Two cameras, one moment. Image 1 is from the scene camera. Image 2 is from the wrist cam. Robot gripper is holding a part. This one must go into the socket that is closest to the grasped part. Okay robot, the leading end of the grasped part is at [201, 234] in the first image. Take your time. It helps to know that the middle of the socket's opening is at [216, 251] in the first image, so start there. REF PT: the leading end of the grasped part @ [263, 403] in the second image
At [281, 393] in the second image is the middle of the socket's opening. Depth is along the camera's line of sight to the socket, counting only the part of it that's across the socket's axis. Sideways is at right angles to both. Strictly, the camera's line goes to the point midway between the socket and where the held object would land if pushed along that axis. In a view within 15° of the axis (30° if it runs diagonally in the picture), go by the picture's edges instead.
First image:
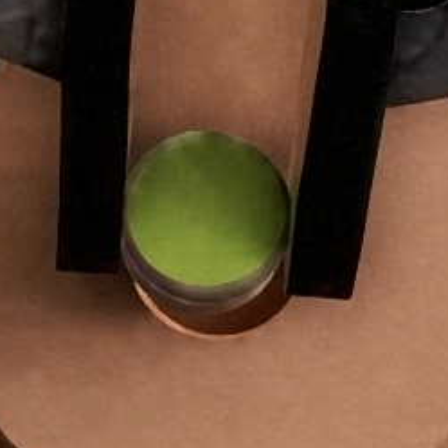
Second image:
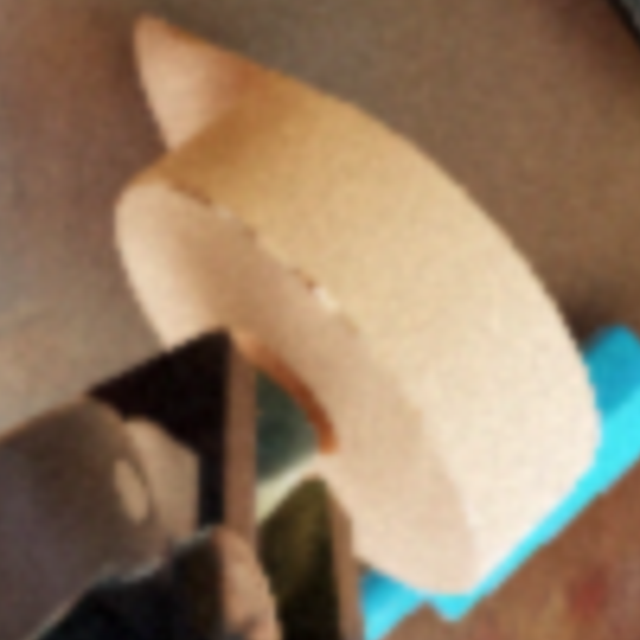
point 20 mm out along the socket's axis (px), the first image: [211, 254]
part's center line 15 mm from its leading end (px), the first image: [204, 219]
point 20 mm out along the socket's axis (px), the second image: [162, 498]
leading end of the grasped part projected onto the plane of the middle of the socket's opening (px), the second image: [283, 386]
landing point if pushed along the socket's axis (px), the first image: [202, 234]

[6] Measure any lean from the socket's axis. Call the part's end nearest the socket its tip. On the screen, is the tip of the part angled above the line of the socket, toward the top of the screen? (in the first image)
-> No

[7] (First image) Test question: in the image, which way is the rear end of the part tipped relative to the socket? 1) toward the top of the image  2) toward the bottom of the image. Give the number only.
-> 1

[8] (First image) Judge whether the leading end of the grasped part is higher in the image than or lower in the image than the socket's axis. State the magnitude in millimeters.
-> higher, 2.0 mm

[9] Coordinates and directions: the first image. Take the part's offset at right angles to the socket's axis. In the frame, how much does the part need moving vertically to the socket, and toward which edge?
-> 2.0 mm, toward the bottom edge

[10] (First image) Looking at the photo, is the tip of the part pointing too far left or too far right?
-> It's pointing too far left.

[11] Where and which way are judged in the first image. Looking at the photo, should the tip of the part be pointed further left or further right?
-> It should be pointed further right.
